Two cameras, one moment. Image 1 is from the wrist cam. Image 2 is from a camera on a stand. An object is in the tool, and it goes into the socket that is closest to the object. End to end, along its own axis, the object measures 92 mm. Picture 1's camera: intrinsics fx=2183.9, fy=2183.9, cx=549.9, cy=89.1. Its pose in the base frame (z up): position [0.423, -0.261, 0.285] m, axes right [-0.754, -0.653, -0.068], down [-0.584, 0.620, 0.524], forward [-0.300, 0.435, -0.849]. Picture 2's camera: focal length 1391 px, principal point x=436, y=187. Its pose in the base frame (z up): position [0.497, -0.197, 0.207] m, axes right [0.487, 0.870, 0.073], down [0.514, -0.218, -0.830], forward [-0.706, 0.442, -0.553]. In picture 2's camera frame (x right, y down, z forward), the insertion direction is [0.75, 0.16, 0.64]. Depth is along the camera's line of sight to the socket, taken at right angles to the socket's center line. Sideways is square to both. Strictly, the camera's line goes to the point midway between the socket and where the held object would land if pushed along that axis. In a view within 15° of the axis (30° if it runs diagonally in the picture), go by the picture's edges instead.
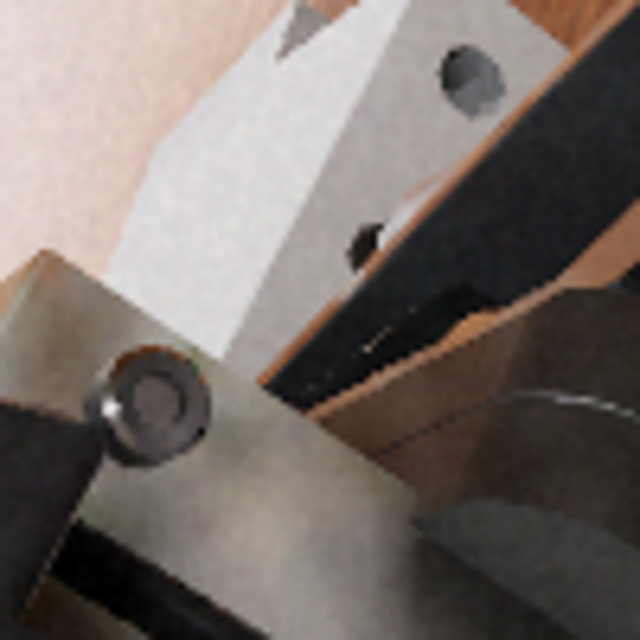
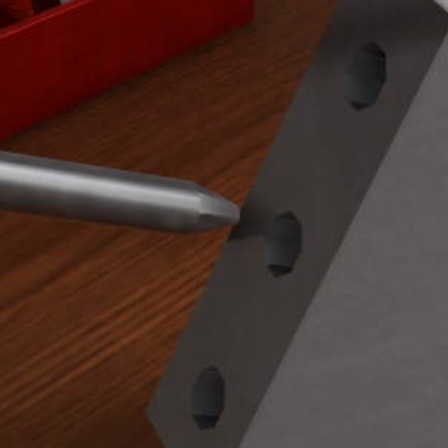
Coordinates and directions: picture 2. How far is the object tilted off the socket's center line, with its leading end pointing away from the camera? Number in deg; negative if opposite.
0
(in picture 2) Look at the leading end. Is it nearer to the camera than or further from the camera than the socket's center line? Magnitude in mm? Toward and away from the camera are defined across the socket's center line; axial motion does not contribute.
7.1 mm nearer
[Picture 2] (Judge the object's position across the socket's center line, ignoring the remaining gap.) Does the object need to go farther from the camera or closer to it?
Farther from the camera, by 7.1 mm.
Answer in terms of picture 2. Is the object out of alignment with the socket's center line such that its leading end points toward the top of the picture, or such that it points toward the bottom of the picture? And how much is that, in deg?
1° up
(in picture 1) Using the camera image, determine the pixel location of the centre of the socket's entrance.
x=384, y=262
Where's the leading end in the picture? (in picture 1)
x=386, y=245
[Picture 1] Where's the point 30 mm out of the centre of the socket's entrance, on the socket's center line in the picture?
x=534, y=181
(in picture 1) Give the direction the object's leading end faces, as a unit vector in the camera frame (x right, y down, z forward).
[-0.56, 0.36, 0.75]
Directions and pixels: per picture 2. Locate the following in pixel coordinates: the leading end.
x=236, y=215
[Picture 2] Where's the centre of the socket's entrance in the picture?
x=283, y=244
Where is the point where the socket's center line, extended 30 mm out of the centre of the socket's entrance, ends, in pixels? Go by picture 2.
x=87, y=212
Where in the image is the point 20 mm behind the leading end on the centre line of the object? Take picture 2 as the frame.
x=96, y=195
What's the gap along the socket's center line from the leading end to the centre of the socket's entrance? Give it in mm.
12.7 mm
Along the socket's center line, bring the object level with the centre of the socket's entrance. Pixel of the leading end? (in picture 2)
x=315, y=229
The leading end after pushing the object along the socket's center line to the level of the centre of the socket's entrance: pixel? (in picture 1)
x=327, y=278
